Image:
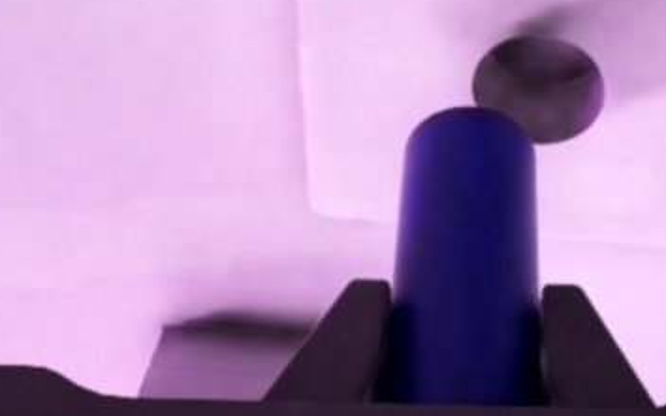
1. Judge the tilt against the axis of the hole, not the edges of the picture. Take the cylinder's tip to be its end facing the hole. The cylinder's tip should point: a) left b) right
b

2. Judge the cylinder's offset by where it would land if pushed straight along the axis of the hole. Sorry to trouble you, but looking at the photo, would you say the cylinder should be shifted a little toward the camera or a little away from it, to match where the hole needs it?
toward

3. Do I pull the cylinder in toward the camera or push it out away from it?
Pull it in toward the camera, 2.9 mm.

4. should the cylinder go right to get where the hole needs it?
yes

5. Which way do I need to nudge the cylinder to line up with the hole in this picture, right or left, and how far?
Right, 7.1 mm

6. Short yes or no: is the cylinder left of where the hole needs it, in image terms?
Yes
